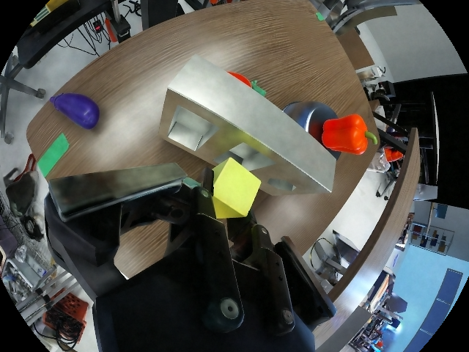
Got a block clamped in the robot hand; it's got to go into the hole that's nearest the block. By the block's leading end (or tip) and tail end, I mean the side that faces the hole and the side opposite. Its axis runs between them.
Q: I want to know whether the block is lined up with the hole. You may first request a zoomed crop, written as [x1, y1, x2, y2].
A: [160, 120, 310, 270]
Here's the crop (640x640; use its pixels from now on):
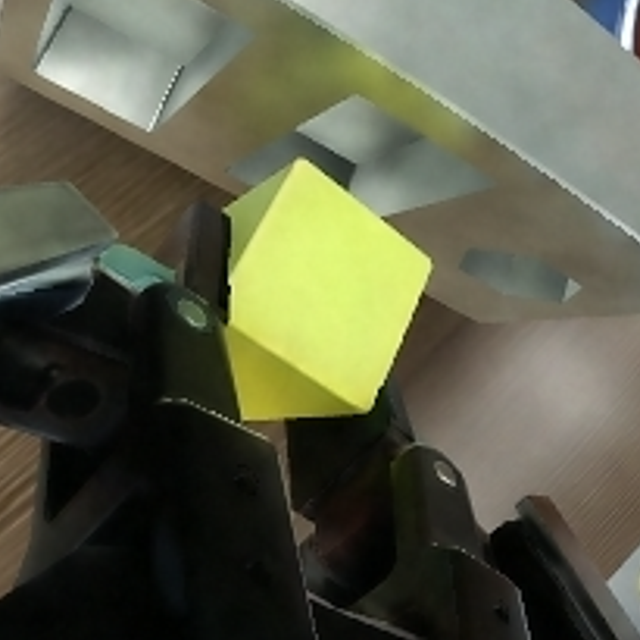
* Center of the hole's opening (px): (342, 176)
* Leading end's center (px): (284, 249)
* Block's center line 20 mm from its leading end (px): (238, 337)
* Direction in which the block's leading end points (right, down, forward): [0.40, -0.79, 0.47]
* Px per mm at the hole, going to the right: 5.1
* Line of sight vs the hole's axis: 68 degrees
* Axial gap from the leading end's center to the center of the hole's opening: 17.1 mm
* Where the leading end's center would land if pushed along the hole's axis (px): (314, 172)
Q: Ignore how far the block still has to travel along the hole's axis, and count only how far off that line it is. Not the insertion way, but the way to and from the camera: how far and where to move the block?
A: 3.8 mm closer to the camera
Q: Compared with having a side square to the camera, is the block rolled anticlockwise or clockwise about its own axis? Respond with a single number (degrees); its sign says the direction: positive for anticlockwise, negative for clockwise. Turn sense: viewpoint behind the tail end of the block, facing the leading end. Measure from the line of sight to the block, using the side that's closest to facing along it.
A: -18
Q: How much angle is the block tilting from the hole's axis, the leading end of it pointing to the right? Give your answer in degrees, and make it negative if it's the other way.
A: 6
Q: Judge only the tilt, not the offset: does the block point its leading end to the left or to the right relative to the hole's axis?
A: Right
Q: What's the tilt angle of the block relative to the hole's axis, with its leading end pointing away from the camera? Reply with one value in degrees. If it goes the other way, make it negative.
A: 11
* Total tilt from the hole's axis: 13 degrees
